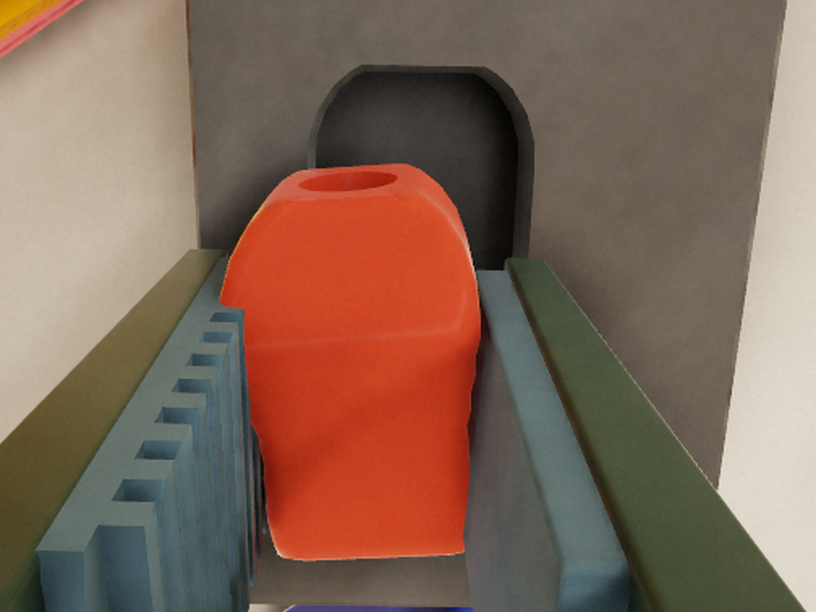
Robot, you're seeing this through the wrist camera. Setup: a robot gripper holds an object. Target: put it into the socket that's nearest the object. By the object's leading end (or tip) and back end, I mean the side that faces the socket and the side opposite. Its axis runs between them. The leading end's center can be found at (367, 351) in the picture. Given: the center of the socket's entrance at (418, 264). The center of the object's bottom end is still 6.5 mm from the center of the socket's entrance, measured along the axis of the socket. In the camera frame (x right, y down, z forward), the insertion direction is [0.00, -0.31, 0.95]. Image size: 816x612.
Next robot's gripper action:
Swing the object's back end 7.3° toward the top of the picture, pivoting on its leading end. Twist it 4.6° clockwise, as seen from its back end. Move the object 5 mm to the right and 7 mm toward the top of the picture. Then push it straight in.

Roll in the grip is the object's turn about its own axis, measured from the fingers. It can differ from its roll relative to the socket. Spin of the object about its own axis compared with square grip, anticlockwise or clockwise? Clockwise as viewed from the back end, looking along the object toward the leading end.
anticlockwise
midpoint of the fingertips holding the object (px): (363, 381)
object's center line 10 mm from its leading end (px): (362, 393)
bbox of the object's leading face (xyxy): [255, 163, 472, 509]
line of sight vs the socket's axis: 8.8°
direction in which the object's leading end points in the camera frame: [0.03, -0.42, 0.91]
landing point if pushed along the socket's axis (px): (369, 335)
